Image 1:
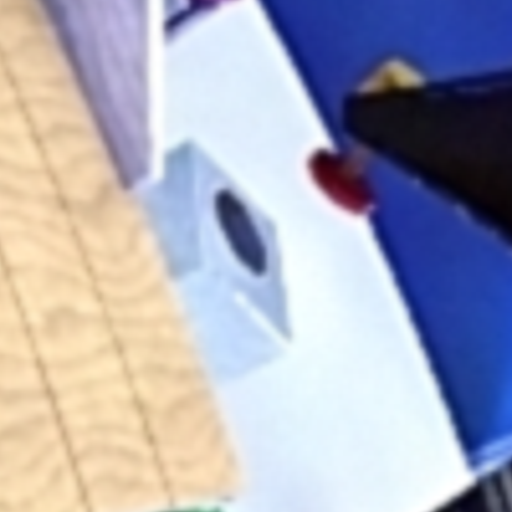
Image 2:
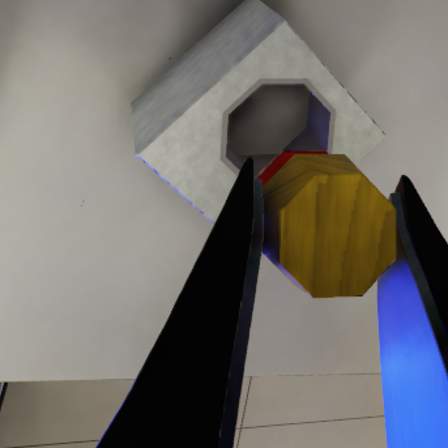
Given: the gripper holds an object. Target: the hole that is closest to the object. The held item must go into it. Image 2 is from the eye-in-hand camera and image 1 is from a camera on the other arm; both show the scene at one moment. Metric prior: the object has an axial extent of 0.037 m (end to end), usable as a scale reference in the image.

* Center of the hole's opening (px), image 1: (241, 232)
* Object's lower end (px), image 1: (337, 186)
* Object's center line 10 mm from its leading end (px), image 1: (358, 159)
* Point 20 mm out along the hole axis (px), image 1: (298, 200)
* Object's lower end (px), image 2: (301, 201)
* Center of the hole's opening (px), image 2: (279, 134)
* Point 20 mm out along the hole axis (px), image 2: (300, 165)
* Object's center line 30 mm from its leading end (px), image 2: (329, 227)
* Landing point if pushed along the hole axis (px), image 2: (265, 142)
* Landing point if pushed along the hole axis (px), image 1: (241, 240)
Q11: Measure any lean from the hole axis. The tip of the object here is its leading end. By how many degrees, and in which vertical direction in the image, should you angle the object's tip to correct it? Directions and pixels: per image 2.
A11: 20° up
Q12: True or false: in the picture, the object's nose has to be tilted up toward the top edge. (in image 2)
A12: True
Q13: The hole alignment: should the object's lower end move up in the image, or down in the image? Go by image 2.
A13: Up
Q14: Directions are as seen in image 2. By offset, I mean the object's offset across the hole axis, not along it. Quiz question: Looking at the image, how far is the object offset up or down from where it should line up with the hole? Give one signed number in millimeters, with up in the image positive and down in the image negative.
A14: -1.7 mm
